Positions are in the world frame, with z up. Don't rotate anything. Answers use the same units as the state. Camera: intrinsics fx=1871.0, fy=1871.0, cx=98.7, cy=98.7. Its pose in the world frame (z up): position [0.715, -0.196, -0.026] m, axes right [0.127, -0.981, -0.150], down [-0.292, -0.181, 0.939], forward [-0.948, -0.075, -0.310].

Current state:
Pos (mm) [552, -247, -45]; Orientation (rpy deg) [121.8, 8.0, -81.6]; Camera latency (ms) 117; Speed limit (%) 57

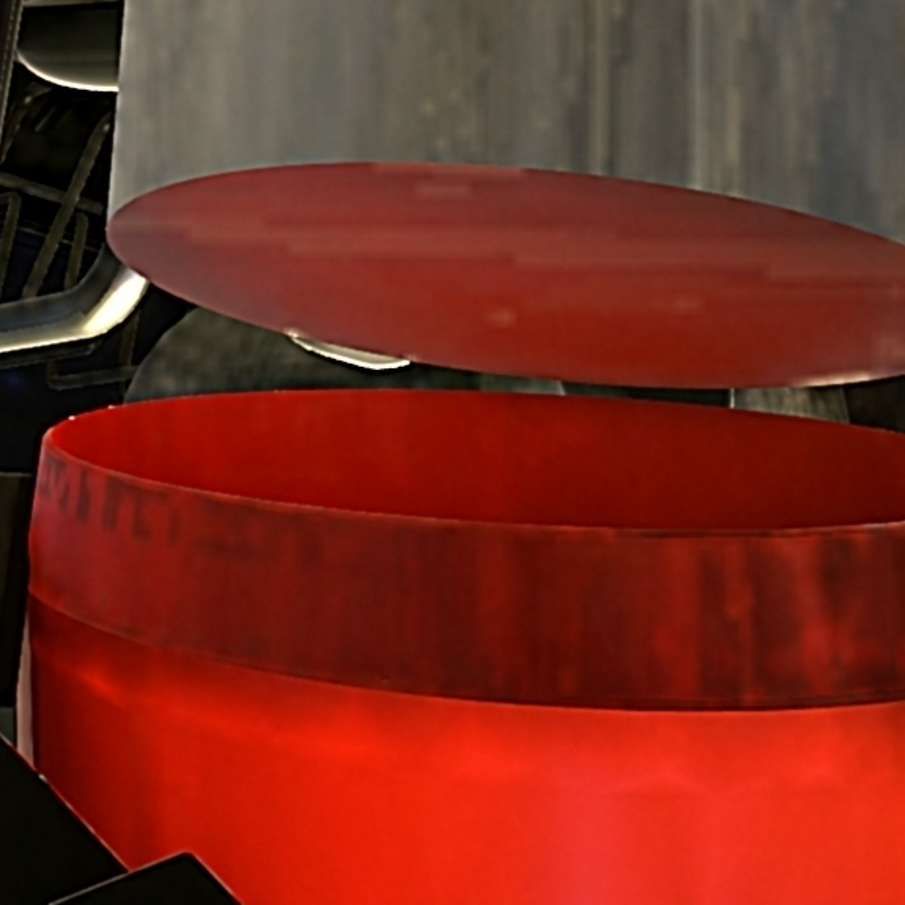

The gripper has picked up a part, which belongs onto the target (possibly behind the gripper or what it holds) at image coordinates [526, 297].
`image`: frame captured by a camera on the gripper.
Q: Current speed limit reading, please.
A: 57%
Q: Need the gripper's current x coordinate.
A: 552 mm
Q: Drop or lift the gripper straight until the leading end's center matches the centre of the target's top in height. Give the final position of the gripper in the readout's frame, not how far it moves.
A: [552, -247, -56]
